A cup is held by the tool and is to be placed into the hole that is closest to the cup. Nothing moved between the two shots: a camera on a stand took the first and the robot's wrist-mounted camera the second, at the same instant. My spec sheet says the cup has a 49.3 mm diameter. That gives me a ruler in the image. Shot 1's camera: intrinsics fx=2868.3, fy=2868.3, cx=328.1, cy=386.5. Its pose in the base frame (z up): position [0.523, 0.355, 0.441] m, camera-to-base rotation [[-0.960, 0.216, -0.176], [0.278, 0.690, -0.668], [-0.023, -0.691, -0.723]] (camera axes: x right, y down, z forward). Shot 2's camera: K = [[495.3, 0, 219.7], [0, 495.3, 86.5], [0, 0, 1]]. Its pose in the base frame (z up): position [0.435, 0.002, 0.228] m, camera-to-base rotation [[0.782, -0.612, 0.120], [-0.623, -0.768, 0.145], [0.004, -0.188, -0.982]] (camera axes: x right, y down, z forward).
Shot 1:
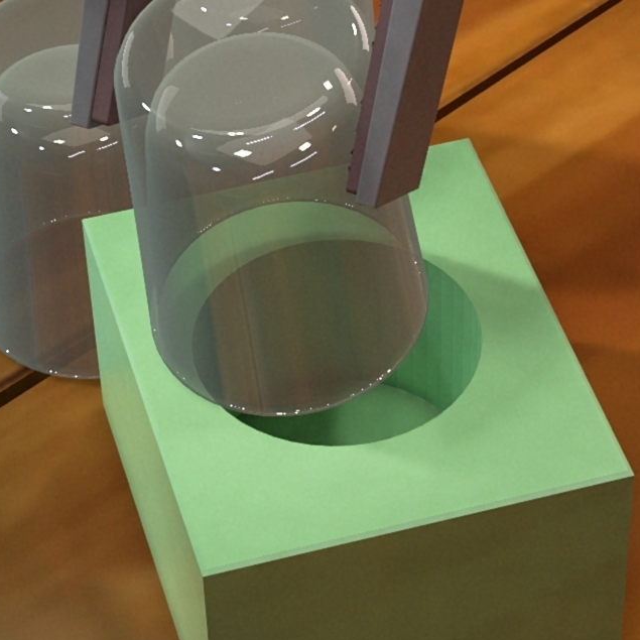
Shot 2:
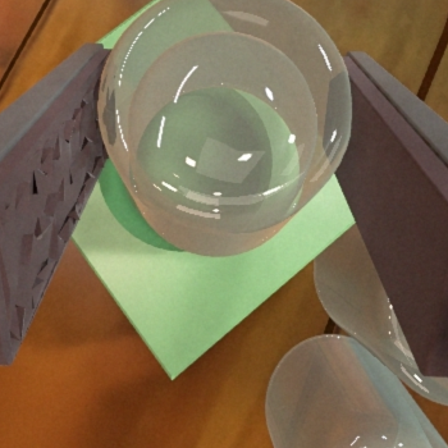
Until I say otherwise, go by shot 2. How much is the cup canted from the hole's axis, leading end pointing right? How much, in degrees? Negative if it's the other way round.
-1
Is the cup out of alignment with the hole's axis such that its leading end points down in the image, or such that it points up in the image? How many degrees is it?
Down, 9 degrees
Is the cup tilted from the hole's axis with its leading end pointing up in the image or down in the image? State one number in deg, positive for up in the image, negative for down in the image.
-9
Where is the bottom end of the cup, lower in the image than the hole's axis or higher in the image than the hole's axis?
Lower
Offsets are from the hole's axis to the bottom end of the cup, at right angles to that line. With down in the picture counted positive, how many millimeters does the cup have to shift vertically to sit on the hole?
-1.5 mm
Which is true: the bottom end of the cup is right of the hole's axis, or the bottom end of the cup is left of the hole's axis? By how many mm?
Right, 9.5 mm
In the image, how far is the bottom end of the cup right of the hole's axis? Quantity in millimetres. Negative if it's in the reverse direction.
+9.5
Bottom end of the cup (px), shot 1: (289, 305)
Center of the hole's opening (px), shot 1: (336, 339)
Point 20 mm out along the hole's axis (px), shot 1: (334, 256)
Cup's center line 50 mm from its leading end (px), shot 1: (254, 116)
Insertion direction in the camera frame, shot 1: [0.02, 0.69, 0.72]
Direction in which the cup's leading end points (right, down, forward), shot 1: [0.10, 0.59, 0.80]
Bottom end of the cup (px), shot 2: (217, 164)
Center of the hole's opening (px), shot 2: (184, 160)
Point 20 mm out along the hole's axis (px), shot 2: (179, 156)
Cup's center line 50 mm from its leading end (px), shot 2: (223, 115)
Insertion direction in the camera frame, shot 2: [0.00, 0.19, 0.98]
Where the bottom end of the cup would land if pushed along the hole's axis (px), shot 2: (217, 165)
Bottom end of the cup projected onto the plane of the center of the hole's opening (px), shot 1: (290, 319)
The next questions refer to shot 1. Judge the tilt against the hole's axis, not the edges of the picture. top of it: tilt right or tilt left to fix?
right
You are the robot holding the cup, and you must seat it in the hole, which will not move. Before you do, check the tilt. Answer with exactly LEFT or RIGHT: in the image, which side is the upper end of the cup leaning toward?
LEFT
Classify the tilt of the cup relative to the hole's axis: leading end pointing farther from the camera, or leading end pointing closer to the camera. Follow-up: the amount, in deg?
Farther, 7 degrees
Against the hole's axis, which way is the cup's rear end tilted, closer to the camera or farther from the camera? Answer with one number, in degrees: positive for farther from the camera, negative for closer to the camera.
-7
